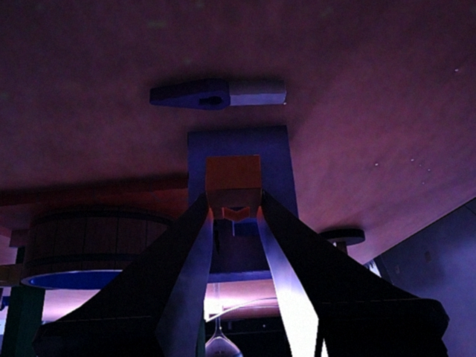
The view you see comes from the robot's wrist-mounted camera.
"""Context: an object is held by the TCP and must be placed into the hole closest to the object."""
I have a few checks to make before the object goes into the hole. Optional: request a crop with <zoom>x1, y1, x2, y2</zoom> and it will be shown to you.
<zoom>180, 110, 330, 260</zoom>
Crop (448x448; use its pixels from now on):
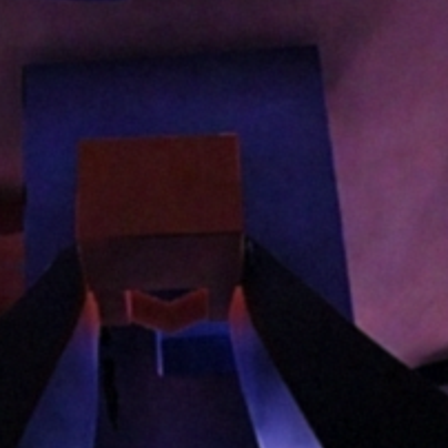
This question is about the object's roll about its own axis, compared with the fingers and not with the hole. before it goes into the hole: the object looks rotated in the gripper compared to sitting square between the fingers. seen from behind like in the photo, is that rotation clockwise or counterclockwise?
clockwise
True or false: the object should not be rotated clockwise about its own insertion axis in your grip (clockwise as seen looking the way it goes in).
True
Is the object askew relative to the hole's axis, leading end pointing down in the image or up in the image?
Down
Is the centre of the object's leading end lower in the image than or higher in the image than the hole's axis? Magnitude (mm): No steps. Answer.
1 mm lower
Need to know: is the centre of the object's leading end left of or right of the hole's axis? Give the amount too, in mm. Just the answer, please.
9 mm left
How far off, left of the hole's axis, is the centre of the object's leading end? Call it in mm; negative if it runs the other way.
9
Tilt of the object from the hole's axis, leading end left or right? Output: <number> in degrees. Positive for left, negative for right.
0
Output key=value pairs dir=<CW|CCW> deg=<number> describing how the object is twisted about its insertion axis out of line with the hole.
dir=CW deg=2
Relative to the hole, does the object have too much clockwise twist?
Yes.
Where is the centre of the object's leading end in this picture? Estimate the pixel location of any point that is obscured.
(170, 324)
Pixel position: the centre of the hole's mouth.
(228, 336)
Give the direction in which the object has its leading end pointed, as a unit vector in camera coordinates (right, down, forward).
[0.03, 0.51, 0.86]
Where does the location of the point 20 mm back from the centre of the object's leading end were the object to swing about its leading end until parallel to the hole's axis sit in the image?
(165, 283)
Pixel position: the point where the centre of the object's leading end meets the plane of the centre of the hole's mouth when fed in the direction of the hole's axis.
(172, 342)
